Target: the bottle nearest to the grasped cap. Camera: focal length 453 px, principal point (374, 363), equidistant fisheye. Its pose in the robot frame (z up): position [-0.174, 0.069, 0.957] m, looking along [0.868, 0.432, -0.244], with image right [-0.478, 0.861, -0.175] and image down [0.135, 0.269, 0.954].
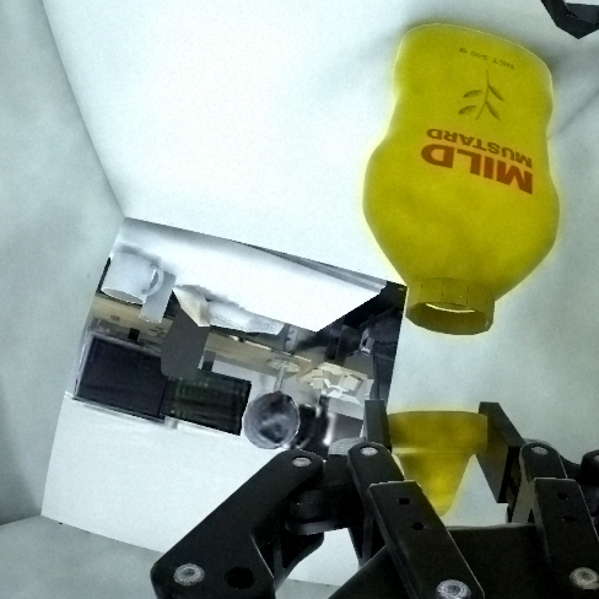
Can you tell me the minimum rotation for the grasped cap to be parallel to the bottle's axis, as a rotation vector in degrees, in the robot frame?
[7, 5, 0]
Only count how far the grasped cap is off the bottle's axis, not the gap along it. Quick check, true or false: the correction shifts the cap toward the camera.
True
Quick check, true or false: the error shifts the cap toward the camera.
False
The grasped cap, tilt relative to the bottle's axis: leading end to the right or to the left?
left
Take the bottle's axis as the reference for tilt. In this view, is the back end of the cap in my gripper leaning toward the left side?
No
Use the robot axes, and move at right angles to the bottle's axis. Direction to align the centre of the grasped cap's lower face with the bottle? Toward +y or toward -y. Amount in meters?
-y, 0.0039 m
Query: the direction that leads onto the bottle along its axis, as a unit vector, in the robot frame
[0.00, 0.00, -1.00]
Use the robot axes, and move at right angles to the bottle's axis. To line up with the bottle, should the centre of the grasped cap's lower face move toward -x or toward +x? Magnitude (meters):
-x, 0.0056 m
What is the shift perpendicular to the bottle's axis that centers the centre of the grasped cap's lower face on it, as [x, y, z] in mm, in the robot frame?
[-5.6, -3.9, 0.0]
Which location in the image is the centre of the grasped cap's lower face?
(434, 418)
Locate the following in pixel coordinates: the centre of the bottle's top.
(448, 319)
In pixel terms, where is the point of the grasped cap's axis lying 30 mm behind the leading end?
(433, 502)
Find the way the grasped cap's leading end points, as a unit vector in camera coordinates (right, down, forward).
[0.02, -0.97, 0.26]
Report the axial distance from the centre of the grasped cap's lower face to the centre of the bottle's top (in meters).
0.0354 m
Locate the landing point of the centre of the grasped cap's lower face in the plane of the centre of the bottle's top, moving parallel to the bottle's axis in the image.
(447, 326)
